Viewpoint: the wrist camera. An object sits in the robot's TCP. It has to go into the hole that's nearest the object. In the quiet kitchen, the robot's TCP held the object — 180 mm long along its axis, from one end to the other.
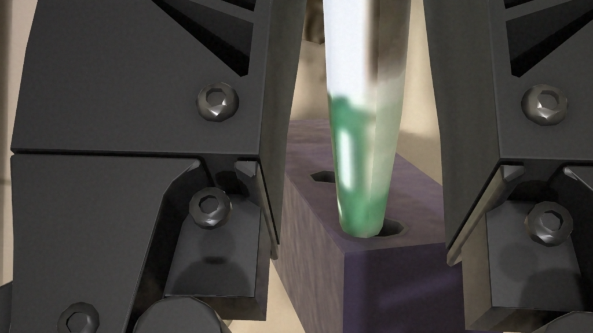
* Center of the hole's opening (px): (375, 227)
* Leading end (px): (361, 226)
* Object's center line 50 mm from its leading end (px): (365, 17)
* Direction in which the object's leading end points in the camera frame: [0.05, 0.76, 0.65]
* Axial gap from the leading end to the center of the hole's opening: 2 mm
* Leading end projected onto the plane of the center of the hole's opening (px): (360, 237)
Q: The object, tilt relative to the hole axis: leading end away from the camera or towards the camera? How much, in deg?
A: Away, 23°
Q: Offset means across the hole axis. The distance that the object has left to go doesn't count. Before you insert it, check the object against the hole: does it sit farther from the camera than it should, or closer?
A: Closer
